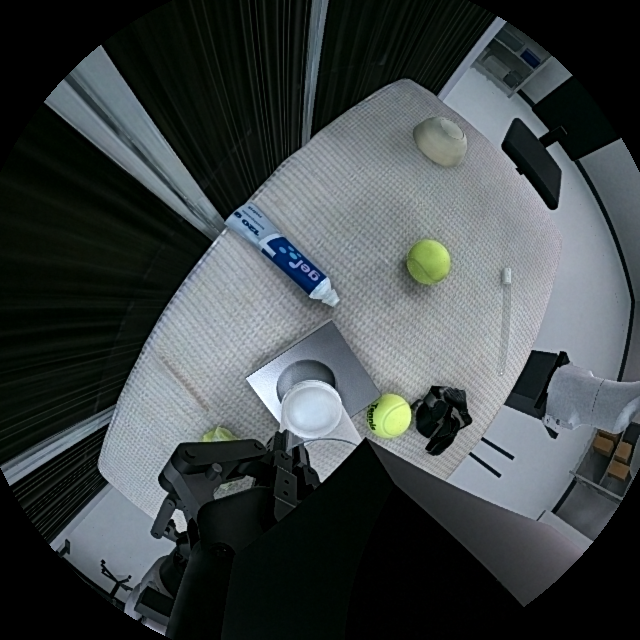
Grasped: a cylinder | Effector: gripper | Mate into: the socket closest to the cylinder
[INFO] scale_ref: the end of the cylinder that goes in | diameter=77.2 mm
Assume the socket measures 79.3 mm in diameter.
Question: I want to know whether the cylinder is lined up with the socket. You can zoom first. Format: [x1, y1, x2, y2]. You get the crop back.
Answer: [220, 290, 440, 510]
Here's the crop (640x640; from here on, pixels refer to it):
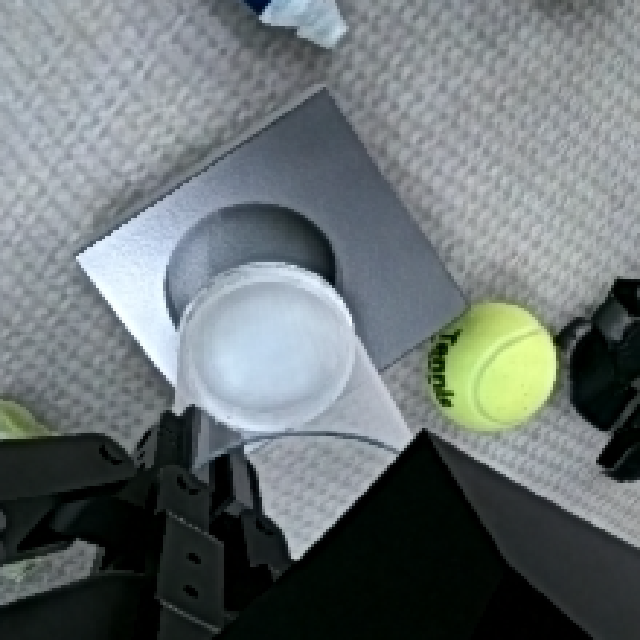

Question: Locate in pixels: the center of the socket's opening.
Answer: (254, 290)

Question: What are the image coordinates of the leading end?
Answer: (266, 344)

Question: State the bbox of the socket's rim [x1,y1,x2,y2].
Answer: [164, 202, 344, 371]

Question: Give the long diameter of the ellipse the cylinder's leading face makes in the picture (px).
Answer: 177 px

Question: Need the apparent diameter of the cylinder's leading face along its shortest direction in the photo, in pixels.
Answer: 159 px

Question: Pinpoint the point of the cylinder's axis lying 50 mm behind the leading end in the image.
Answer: (275, 396)

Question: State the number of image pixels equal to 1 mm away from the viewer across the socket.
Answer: 2.2

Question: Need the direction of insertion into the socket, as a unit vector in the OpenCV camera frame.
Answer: [-0.10, -0.02, 0.99]

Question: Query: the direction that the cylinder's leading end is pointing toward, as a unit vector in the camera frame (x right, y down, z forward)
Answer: [-0.10, -0.04, 0.99]

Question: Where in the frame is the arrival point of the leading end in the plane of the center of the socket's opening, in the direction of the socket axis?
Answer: (264, 338)

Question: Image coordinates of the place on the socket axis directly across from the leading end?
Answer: (255, 296)

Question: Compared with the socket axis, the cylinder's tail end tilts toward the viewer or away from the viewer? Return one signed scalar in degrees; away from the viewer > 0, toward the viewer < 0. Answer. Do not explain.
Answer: 1

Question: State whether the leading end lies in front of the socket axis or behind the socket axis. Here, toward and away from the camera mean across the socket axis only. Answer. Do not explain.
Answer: Behind

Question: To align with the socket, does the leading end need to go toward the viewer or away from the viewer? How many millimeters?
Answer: Toward, 23 mm
